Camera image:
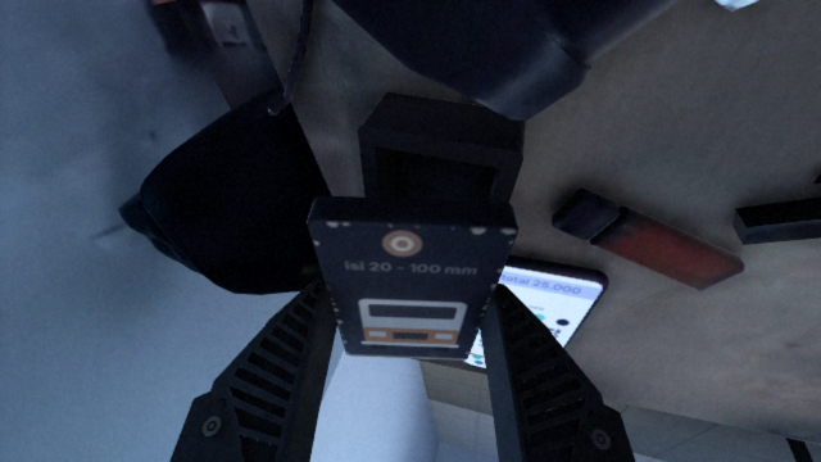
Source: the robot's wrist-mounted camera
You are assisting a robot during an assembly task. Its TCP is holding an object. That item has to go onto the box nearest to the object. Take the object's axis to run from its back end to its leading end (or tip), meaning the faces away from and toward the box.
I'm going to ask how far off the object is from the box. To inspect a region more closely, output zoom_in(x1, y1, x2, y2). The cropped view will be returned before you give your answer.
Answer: zoom_in(210, 22, 650, 462)
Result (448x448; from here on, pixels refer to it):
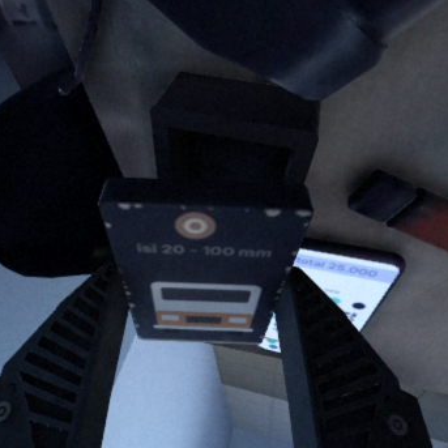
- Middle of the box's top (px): (222, 212)
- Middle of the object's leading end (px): (203, 271)
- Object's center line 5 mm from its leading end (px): (202, 282)
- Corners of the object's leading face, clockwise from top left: (103, 176), (310, 184), (260, 326), (141, 321)
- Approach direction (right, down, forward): [0.27, -0.71, 0.65]
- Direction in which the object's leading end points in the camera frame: [0.03, -0.73, 0.68]

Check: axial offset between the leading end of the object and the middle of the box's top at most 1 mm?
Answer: No
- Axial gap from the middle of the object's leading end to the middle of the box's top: 30.2 mm

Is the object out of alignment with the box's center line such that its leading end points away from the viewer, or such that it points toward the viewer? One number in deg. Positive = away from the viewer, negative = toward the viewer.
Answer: 2.8

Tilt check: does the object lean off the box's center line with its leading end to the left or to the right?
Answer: Left

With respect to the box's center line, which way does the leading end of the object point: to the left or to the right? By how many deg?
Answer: Left, 13.7°

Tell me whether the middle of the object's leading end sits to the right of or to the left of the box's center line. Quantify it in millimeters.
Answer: Left, 0.1 mm

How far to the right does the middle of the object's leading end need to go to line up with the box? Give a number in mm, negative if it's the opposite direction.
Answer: 0.1

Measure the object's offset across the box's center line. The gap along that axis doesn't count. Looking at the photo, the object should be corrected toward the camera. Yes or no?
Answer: Yes
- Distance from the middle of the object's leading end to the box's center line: 2.6 mm
